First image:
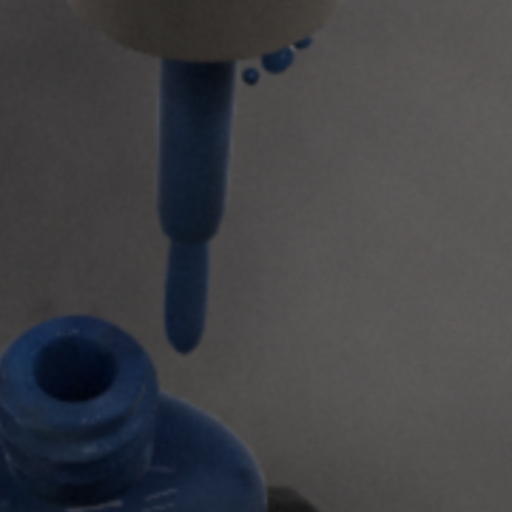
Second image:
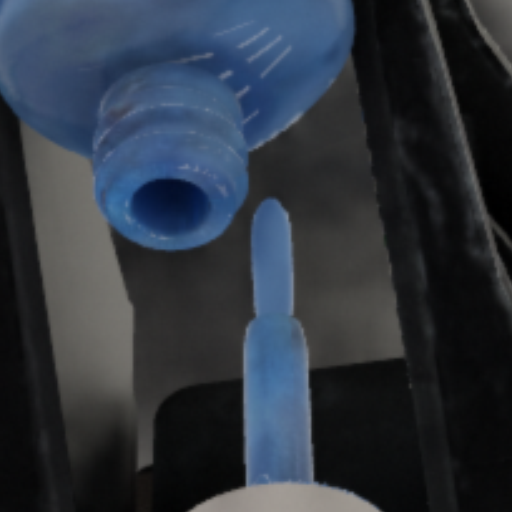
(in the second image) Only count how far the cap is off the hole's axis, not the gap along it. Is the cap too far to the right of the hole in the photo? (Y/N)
Y
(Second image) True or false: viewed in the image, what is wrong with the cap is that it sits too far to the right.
True
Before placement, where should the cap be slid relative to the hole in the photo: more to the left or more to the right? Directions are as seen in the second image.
It should be slid more to the left.
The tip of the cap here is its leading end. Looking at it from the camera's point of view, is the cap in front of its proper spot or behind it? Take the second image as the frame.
front
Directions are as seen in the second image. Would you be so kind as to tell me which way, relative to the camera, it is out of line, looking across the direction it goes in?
Toward the camera
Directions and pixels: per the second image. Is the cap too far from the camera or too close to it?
Too close to the camera, by 1.9 mm.
